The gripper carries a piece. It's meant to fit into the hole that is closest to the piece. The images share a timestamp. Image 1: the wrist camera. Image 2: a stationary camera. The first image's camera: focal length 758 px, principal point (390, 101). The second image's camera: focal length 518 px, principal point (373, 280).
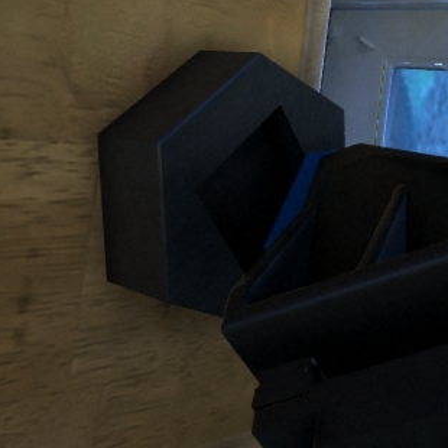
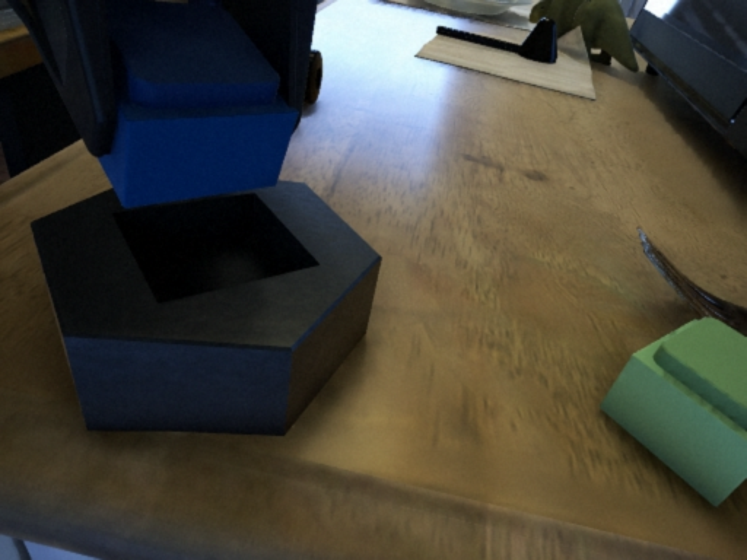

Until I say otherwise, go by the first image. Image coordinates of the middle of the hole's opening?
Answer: (266, 195)
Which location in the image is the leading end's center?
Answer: (314, 239)
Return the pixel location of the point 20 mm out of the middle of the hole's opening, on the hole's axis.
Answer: (319, 205)
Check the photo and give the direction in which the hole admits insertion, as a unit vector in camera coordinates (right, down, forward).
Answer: [-0.80, -0.06, 0.60]
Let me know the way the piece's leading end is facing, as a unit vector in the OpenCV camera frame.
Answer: [-0.88, 0.15, 0.44]
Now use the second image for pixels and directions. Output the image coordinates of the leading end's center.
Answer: (175, 145)
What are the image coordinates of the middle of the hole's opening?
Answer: (214, 238)
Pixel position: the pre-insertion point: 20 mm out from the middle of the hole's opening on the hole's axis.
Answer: (213, 159)
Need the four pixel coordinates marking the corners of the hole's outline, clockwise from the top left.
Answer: (111, 213), (255, 192), (320, 265), (156, 304)
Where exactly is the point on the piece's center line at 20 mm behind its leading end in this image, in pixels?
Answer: (185, 59)
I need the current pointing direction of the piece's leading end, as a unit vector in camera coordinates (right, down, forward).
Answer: [-0.36, 0.62, 0.70]
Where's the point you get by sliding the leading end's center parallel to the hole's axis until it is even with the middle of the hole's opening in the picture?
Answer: (180, 228)
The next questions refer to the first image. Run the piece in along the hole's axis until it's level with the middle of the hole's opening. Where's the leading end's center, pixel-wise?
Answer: (260, 226)
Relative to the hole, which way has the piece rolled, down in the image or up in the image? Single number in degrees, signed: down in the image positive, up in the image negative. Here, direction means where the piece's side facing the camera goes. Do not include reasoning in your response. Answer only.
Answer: 5
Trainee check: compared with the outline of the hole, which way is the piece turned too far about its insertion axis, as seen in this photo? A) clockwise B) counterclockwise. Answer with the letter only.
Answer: B
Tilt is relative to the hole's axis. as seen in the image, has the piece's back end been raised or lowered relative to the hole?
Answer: it's been raised.
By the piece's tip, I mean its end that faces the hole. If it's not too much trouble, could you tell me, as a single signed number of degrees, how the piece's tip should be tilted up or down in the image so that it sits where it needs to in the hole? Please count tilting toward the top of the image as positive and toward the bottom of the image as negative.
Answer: +15°
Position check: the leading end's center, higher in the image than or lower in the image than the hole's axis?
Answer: Lower
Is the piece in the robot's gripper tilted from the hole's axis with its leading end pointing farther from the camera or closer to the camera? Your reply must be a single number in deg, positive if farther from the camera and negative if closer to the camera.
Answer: -7
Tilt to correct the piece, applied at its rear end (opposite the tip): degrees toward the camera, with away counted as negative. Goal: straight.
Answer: 7°
